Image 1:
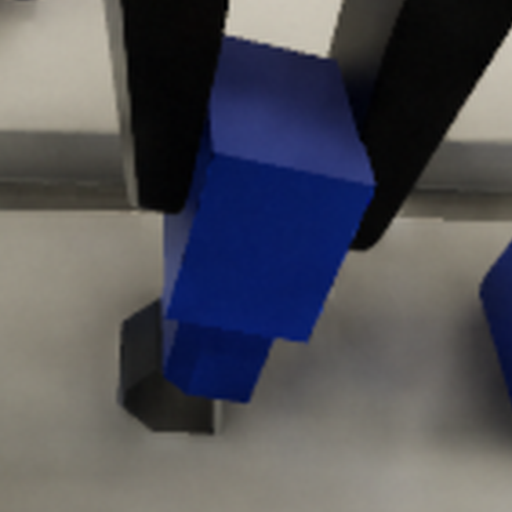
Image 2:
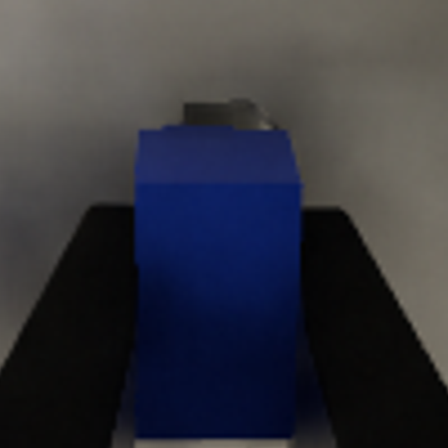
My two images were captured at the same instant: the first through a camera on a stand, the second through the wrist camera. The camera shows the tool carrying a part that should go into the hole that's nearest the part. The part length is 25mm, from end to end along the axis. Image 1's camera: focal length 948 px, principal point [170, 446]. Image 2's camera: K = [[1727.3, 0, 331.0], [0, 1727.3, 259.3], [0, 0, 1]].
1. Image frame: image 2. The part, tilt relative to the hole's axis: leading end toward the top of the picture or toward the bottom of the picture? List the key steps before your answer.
Leading end at [208, 214]
20 mm back along its center line: [215, 291]
If it were straight, that would be at [267, 270]
The difference has a component of 18.1 px toward the bottom of the picture
At about 12.17 px/mm, that's 18.1 / 12.17 = 1.5 mm
Its rear end leans asin(1.5 / 20) = 4° that way, so its leading end points toward the top of the picture
Answer: Up
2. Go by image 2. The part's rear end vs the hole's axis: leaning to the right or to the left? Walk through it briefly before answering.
Leading end at [208, 214]
20 mm back along its center line: [215, 291]
If it were straight, that would be at [267, 270]
The difference has a component of 50.9 px to the left
At about 12.3 px/mm, that's 50.9 / 12.3 = 4.1 mm
Its rear end leans asin(4.1 / 20) = 12° that way, so its leading end points to the right
Answer: Left
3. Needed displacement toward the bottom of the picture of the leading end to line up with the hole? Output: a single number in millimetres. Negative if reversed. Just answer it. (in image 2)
-0.3
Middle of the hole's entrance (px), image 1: [171, 361]
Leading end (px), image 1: [202, 339]
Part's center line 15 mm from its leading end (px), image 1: [245, 210]
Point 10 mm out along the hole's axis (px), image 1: [174, 285]
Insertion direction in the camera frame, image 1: [-0.02, 0.63, 0.77]
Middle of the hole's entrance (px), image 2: [234, 202]
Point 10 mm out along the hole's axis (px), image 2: [262, 227]
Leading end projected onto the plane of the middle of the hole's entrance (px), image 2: [202, 208]
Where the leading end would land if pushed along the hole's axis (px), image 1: [201, 358]
